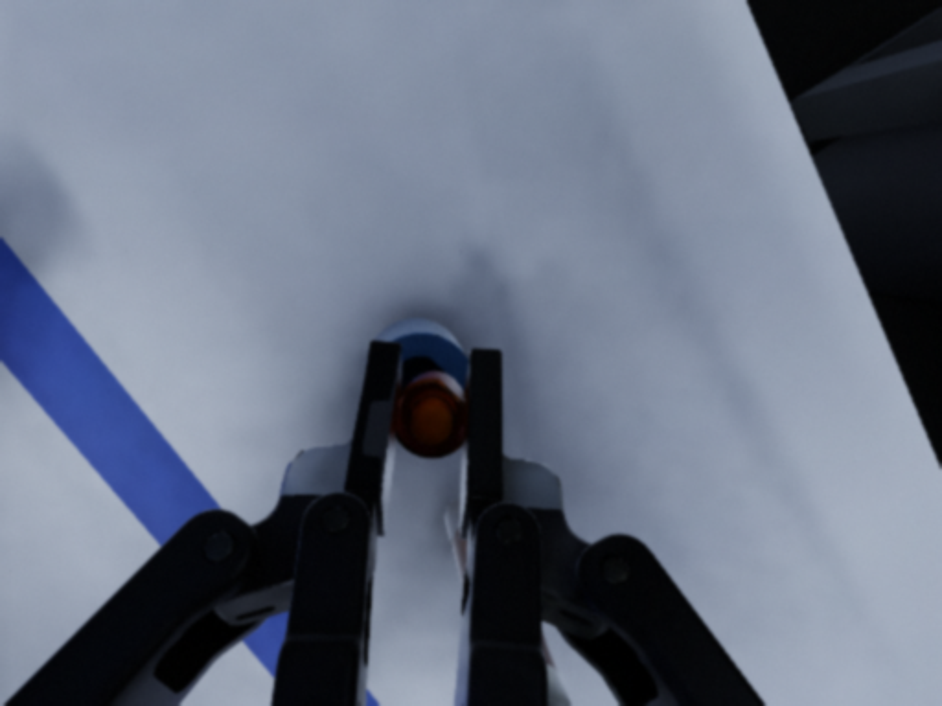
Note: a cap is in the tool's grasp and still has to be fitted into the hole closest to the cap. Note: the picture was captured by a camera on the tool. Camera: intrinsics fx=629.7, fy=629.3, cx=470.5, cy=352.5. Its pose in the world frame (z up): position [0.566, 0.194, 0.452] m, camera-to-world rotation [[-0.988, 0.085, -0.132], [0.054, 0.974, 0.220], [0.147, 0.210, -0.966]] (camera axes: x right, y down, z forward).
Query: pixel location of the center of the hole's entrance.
(420, 387)

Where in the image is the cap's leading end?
(434, 398)

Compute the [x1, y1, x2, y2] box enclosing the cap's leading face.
[405, 370, 462, 426]

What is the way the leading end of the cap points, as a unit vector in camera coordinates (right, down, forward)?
[-0.04, -0.13, 0.99]

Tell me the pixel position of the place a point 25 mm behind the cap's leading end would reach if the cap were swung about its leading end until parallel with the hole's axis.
(444, 429)

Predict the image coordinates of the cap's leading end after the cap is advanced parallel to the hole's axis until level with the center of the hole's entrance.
(427, 378)

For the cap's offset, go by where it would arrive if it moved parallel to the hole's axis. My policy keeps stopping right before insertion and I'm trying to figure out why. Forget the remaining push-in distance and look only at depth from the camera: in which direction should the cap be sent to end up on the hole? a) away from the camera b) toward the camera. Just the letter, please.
a

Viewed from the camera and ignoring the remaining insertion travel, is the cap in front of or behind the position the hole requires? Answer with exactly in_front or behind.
in_front

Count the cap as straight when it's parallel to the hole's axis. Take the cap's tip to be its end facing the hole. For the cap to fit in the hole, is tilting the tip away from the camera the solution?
No

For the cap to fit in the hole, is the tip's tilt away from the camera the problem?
Yes

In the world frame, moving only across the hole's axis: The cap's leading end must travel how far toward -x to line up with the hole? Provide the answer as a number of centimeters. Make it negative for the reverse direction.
-0.22

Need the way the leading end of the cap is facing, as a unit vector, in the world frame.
[-0.11, 0.09, -0.99]

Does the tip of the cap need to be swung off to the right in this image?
No.

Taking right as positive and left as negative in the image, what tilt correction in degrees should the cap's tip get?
-5°
